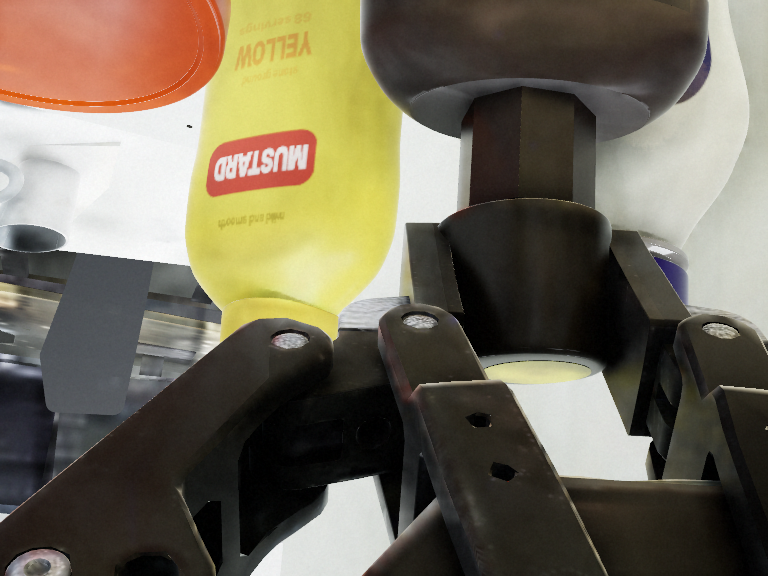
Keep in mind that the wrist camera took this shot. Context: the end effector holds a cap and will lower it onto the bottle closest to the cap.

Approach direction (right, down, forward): [0.07, -0.96, 0.28]
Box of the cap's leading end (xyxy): [436, 197, 611, 259]
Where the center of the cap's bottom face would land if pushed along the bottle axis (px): [522, 210]
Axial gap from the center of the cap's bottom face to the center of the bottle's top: 4.0 mm
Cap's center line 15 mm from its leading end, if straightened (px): [519, 309]
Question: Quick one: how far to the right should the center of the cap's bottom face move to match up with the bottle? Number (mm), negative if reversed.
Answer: 0.3
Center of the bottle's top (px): [524, 223]
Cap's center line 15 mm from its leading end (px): [524, 309]
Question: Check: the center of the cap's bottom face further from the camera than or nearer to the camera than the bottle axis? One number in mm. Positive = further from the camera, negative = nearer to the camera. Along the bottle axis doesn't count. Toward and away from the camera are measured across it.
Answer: -6.5
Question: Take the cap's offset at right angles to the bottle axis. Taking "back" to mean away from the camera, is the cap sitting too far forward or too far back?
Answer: too far forward
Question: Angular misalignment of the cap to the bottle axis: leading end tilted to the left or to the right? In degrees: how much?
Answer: 3 deg left
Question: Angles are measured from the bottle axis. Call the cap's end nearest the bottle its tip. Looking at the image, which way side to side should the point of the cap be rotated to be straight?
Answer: Right
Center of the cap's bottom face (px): [522, 231]
